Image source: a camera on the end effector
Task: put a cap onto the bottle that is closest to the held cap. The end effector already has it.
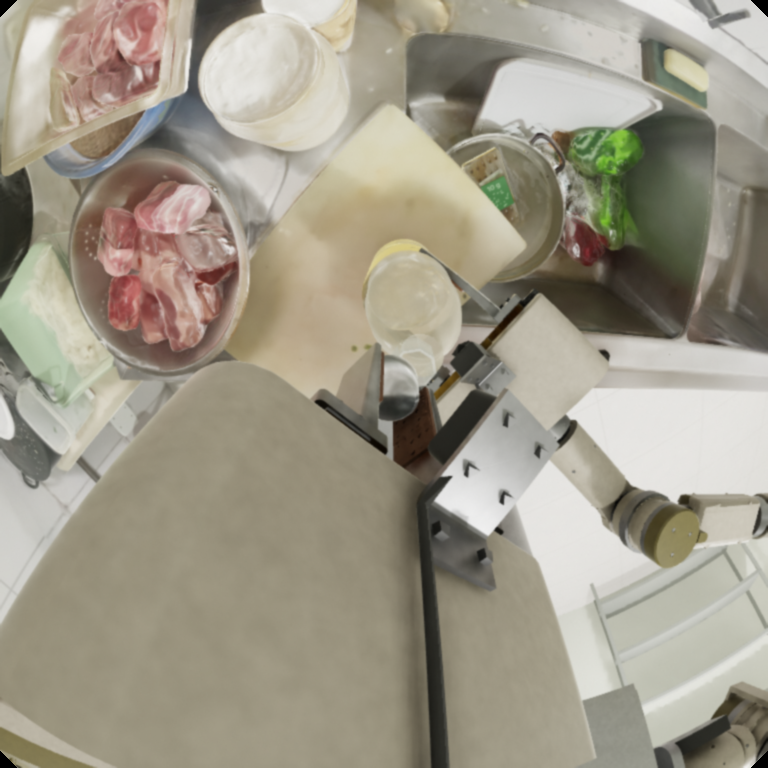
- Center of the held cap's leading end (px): (389, 379)
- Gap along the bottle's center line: 3.9 mm
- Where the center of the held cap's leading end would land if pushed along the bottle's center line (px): (389, 376)
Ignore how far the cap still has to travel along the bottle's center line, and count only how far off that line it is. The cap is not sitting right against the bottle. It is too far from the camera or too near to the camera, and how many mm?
Too far from the camera, by 3.4 mm.
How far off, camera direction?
3.4 mm too far from the camera.
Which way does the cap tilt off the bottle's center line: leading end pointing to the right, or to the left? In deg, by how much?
Right, 1°
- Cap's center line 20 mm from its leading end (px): (389, 399)
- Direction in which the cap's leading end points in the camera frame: [0.02, -0.49, 0.87]
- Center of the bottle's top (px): (414, 369)
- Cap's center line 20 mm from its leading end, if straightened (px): (390, 399)
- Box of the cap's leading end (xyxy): [362, 354, 417, 403]
